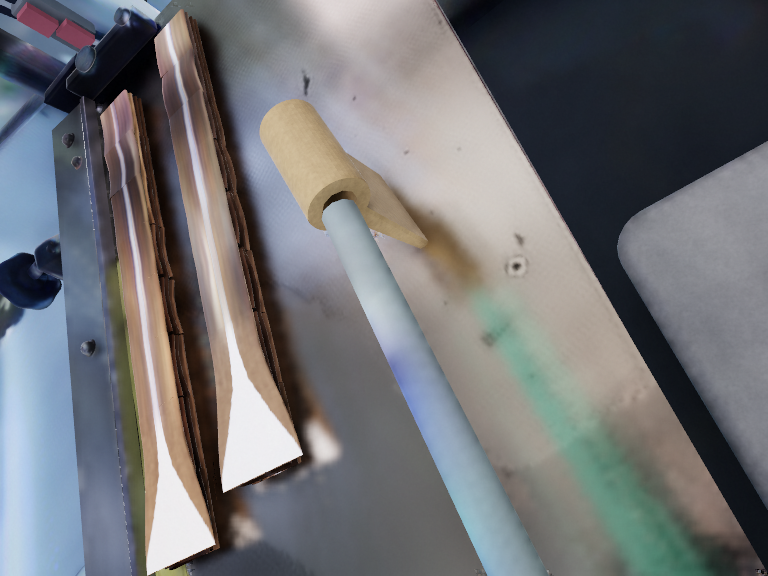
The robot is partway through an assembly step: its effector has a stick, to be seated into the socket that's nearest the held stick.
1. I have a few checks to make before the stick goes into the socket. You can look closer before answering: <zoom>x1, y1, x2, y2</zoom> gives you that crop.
<zoom>250, 130, 440, 320</zoom>
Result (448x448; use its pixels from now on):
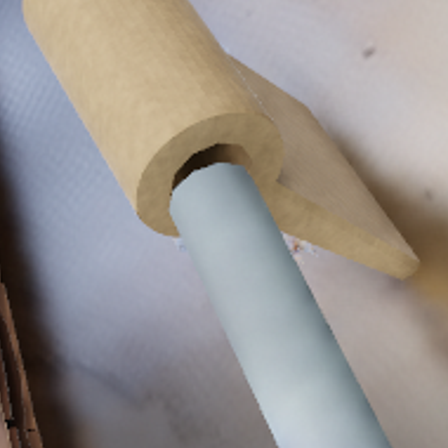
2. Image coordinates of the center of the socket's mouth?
(211, 177)
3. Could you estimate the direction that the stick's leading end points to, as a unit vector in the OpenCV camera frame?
[-0.39, -0.78, 0.49]
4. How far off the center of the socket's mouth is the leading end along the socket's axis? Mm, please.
9.0 mm
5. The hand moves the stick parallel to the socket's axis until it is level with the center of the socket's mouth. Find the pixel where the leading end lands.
(185, 154)
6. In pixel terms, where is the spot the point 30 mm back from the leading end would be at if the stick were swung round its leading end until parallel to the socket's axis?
(308, 347)
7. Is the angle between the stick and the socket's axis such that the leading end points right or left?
Right
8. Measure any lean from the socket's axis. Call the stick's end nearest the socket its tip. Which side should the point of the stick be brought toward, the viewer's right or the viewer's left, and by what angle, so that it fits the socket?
The viewer's left, 5°
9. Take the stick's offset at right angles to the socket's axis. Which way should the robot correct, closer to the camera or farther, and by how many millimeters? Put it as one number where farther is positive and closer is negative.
+7.6 mm
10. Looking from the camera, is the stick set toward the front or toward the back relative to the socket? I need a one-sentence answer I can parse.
It is set toward the front.
